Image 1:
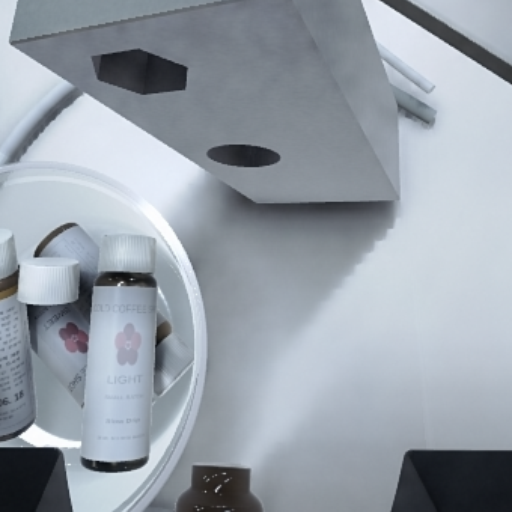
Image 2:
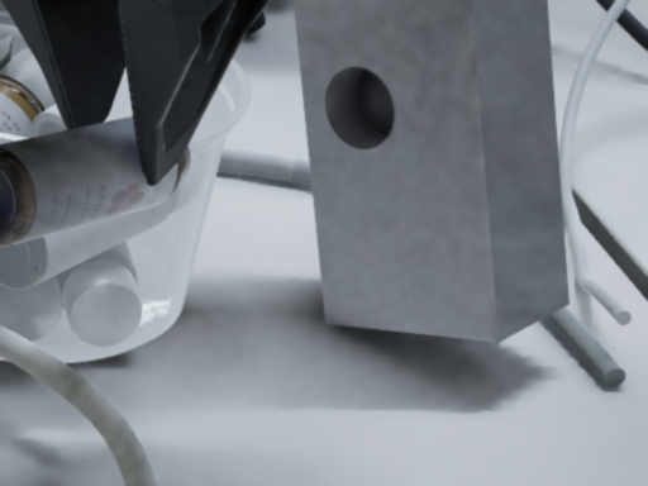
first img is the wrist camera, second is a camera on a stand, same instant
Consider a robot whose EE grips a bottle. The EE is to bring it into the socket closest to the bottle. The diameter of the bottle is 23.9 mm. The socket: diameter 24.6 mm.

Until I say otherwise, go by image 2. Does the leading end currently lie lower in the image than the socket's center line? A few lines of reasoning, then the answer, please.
Leading end at (165, 156), socket at (359, 108)
Gap along the axis ≈ 89.9 mm
Pushed straight in, it lands at (362, 88)
Its miss has a component of 17.5 px toward the top of the picture
Scale that way ≈ 3.42 px/mm
Offset = 17.5 / 3.42 = 5.1 mm
Final answer: no
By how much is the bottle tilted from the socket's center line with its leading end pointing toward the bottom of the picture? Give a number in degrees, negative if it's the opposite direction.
3
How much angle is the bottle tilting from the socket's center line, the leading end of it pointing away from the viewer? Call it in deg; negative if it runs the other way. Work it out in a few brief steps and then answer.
If it were straight, the bottle would be seen about 42° from end-on
It's seen about 38° from end-on
Its rear end leans 42 - 38 = 4° toward the viewer, so its leading end points away from the viewer
Final answer: 4
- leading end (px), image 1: (221, 466)
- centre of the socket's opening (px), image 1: (243, 156)
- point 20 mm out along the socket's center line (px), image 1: (239, 215)
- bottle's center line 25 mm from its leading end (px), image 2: (106, 170)
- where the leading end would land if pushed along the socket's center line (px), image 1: (242, 150)
